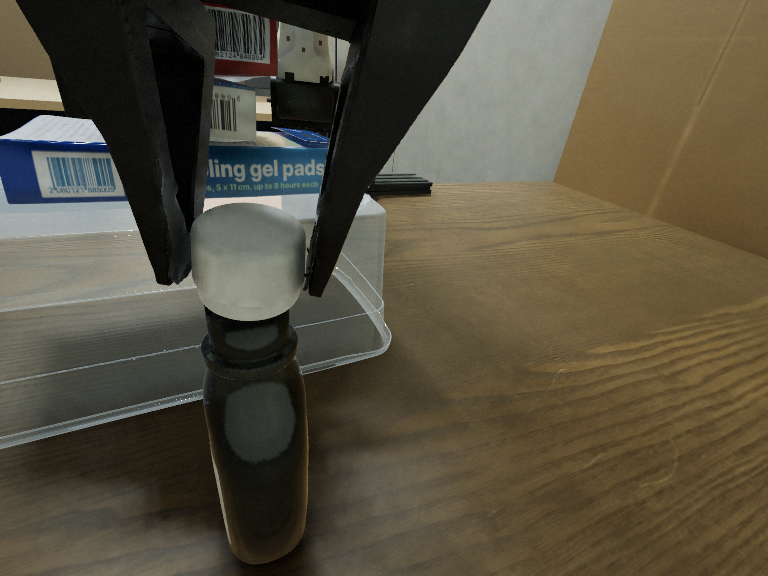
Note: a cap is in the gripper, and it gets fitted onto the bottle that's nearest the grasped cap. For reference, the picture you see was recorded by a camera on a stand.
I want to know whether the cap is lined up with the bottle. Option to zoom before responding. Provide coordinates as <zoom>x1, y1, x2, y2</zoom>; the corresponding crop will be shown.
<zoom>150, 160, 330, 340</zoom>
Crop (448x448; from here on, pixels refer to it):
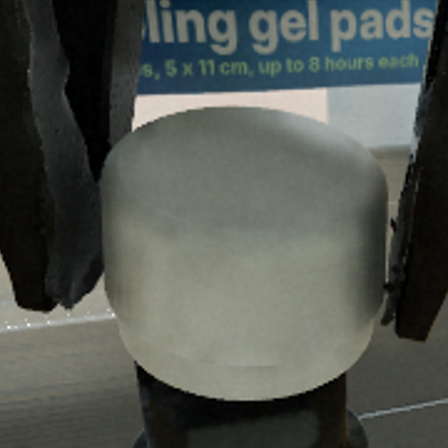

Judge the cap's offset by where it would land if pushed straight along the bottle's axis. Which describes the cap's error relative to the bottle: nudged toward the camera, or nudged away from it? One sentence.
It's nudged away from the camera.

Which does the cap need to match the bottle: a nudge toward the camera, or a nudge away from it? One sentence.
It needs a nudge toward the camera.

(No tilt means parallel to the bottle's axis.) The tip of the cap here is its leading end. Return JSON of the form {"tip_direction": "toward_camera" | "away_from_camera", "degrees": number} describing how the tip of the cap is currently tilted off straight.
{"tip_direction": "away_from_camera", "degrees": 10}

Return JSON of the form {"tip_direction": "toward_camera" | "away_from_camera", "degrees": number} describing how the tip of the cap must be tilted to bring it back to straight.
{"tip_direction": "toward_camera", "degrees": 10}

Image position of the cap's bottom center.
[251, 317]

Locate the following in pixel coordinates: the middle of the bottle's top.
[243, 348]

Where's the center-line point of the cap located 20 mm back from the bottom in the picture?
[250, 176]

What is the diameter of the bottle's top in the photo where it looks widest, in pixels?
213 px

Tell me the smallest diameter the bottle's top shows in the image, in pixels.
104 px

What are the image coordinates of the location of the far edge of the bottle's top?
[240, 300]

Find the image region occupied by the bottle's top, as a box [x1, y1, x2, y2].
[134, 300, 346, 406]

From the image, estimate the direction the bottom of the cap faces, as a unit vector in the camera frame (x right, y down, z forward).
[-0.21, 0.77, 0.61]

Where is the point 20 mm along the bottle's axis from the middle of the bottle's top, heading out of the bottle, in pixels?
[231, 195]

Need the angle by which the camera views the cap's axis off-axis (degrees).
50 deg

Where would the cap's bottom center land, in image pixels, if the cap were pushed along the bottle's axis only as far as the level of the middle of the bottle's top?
[253, 342]

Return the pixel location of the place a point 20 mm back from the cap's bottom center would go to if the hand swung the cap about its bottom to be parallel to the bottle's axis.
[239, 161]
